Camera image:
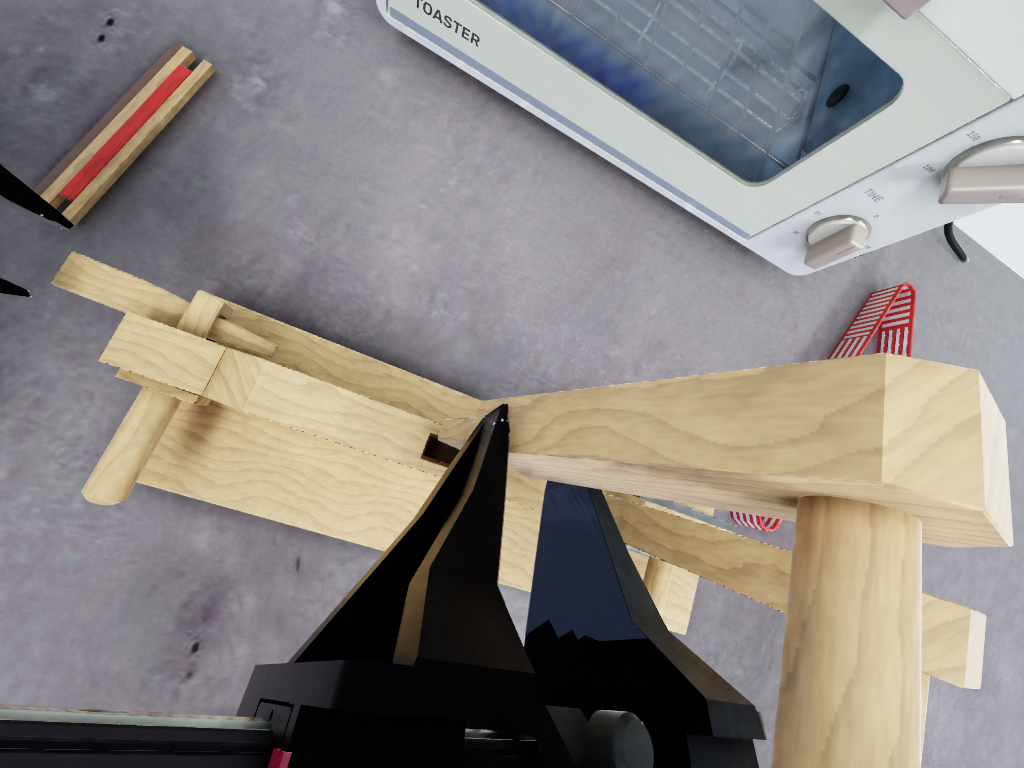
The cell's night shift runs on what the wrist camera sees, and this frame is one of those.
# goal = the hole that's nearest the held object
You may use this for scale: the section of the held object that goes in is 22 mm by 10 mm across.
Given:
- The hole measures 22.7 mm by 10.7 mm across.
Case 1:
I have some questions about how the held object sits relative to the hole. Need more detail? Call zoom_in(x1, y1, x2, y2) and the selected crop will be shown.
zoom_in(390, 340, 580, 530)
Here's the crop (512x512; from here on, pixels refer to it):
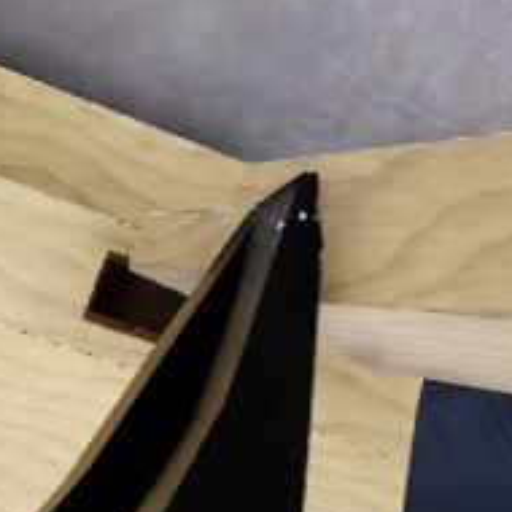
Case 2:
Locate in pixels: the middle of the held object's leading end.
(193, 264)
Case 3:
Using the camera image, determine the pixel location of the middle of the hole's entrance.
(163, 308)
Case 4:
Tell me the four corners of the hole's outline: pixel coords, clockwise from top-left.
(109, 252), (239, 299), (216, 363), (84, 318)
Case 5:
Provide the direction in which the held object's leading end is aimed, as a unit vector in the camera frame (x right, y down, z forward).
[-0.55, 0.09, 0.83]
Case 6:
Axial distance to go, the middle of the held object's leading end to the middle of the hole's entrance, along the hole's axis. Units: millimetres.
Unclear when looking along the axis: roughly 0 to 10 mm. A look from the side would help.
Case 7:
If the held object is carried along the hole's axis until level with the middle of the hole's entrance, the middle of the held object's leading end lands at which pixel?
(186, 264)
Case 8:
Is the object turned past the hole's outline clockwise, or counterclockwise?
clockwise
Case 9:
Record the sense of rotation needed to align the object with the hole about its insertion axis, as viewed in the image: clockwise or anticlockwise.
anticlockwise
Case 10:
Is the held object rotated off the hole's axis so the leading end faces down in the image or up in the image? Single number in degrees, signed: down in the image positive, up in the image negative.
0
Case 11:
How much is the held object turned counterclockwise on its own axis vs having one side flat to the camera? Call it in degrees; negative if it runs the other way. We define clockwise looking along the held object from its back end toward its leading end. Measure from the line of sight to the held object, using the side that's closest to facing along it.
-20
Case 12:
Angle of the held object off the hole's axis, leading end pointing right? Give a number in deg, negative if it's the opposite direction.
-16
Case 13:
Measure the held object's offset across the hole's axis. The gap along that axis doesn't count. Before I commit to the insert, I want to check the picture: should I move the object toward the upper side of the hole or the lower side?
Move it toward the lower side in the picture.
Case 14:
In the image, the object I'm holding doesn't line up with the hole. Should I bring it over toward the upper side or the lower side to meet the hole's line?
lower
